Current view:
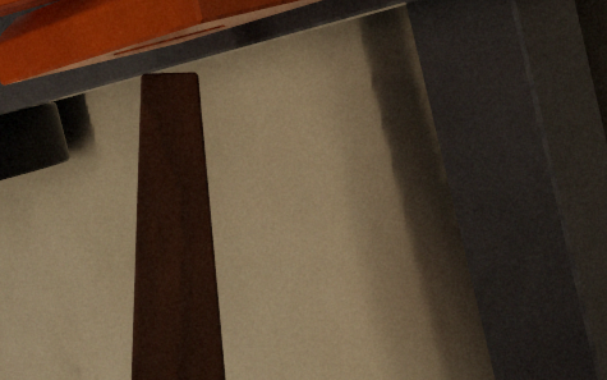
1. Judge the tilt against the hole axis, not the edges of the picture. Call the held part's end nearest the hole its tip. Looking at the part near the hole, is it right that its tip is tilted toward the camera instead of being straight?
No

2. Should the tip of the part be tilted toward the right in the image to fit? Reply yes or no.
no
